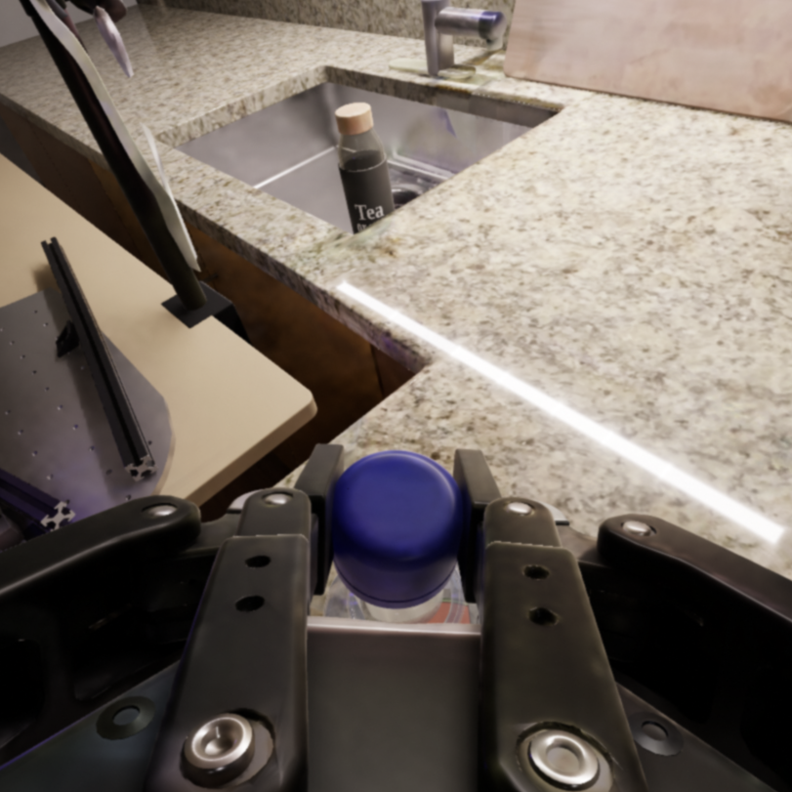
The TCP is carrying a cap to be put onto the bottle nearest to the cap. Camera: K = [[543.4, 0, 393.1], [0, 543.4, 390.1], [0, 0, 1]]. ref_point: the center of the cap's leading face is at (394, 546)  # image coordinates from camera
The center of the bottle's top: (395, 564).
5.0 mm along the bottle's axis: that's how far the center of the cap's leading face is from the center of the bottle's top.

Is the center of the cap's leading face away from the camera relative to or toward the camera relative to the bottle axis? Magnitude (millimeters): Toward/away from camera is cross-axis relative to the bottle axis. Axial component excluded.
Away, 1.9 mm
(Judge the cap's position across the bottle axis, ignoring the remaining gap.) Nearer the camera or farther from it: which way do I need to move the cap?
Nearer the camera.
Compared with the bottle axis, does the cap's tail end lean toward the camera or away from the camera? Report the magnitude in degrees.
Toward, 3°
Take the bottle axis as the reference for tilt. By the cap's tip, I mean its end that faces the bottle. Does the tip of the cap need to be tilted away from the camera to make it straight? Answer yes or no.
no
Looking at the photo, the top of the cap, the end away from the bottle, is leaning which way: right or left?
right
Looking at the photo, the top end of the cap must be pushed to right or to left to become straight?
left
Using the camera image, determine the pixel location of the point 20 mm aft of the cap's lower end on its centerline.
(397, 504)
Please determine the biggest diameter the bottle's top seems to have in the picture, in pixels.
101 px
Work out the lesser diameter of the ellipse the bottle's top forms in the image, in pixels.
92 px
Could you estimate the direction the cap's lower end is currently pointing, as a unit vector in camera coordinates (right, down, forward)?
[-0.02, 0.68, 0.73]
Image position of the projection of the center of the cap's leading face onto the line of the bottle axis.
(392, 554)
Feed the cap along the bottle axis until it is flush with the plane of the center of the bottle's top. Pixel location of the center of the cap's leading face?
(397, 556)
